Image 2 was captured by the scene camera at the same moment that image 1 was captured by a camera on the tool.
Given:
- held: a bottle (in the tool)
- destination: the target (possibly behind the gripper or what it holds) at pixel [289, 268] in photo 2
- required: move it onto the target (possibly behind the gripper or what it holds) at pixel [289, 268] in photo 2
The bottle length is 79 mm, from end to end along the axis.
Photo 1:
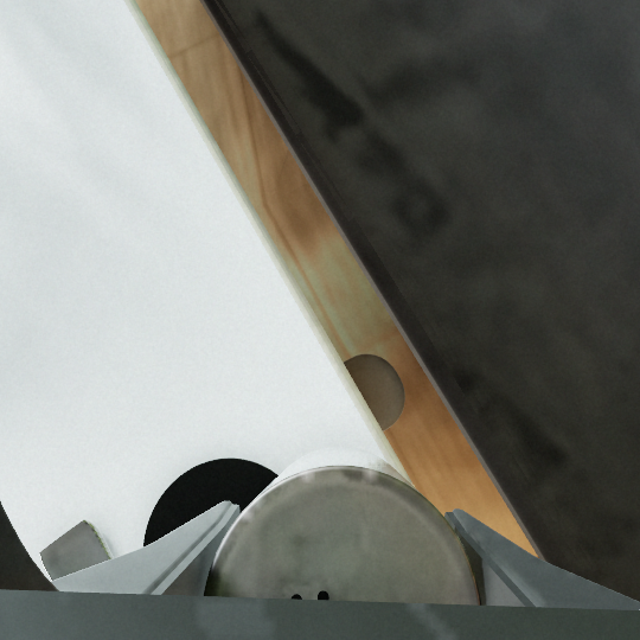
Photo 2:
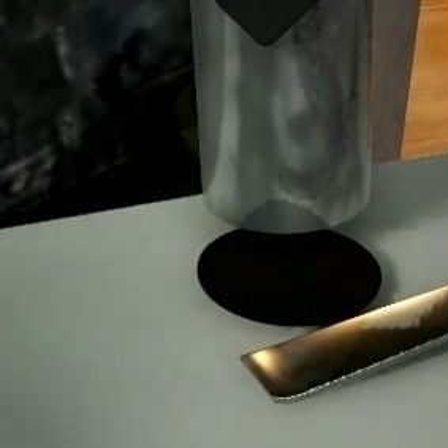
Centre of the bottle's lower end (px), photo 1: (340, 538)
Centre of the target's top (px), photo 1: (227, 550)
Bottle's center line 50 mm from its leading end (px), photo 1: (341, 580)
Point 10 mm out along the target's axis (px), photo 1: (220, 562)
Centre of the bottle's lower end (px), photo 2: (286, 193)
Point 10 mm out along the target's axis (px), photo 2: (293, 218)
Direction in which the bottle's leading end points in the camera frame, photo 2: [0.02, 0.84, 0.55]
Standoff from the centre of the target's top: 3 mm
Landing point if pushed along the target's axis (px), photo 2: (285, 208)
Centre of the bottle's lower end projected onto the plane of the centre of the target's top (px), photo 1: (341, 535)
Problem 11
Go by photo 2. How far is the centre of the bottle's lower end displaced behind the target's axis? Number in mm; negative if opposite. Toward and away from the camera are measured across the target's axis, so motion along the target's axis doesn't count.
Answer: 22
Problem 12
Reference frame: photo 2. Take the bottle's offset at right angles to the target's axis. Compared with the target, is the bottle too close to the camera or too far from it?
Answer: Too far
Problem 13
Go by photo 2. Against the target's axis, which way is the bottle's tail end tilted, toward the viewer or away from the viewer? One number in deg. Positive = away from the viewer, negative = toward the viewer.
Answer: 1
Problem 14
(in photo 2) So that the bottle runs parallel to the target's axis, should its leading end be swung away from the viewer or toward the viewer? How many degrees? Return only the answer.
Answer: Away, 1°
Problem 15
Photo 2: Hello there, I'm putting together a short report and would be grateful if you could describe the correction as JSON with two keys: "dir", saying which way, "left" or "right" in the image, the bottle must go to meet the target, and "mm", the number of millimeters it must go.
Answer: {"dir": "right", "mm": 2}
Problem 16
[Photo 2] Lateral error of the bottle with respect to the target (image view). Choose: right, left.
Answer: Left
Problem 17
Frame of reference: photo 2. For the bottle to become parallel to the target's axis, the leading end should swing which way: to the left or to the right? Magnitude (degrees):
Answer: Left, 4°
